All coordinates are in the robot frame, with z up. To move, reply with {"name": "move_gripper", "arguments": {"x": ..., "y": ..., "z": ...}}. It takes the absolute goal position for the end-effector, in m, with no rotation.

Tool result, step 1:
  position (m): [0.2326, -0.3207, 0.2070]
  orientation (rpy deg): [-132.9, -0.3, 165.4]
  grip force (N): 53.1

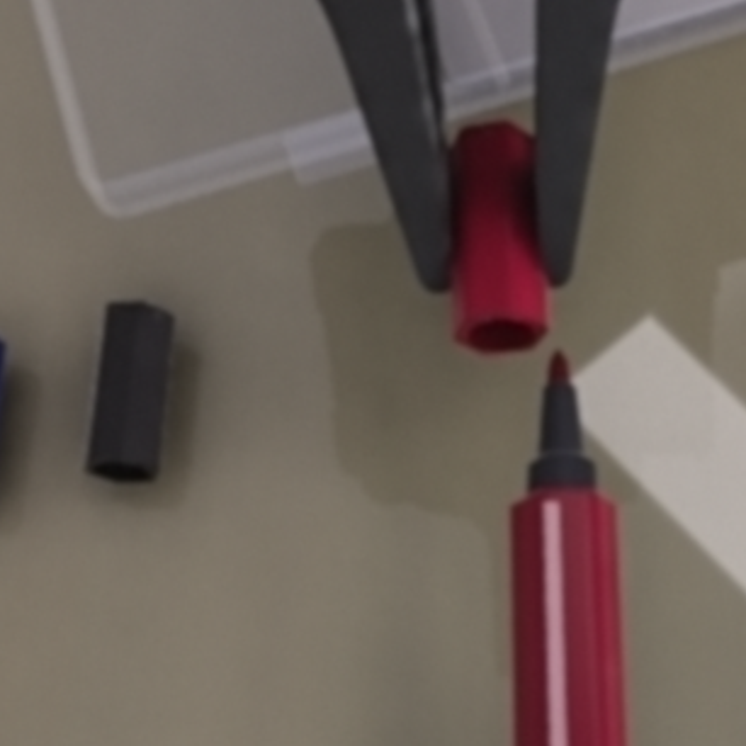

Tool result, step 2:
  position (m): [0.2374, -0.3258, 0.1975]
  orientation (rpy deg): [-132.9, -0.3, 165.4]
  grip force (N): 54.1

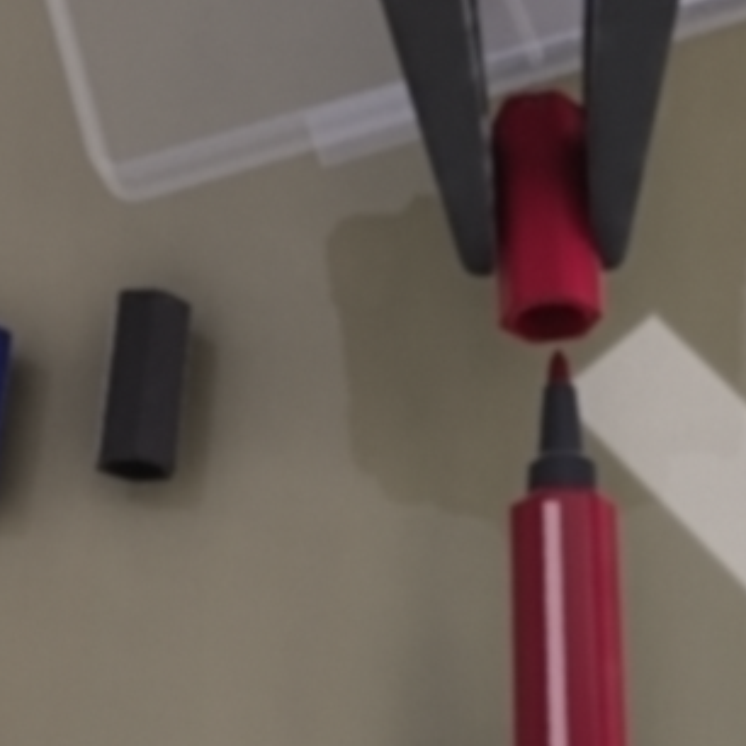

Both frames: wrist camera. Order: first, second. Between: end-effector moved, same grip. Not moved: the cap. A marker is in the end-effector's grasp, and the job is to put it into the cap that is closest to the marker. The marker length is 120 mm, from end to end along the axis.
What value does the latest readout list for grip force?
54.1 N
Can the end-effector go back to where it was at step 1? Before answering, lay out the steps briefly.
Now at [0.2374, -0.3258, 0.1975]
Move by [-0.0048, 0.0051, 0.0095]
x: 0.2374 - 0.0048 = 0.2326
y: -0.3258 + 0.0051 = -0.3207
z: 0.1975 + 0.0095 = 0.2070
=> {"name": "move_gripper", "arguments": {"x": 0.2326, "y": -0.3207, "z": 0.2070}}
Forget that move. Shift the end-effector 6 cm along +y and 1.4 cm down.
{"name": "move_gripper", "arguments": {"x": 0.2374, "y": -0.2658, "z": 0.1835}}
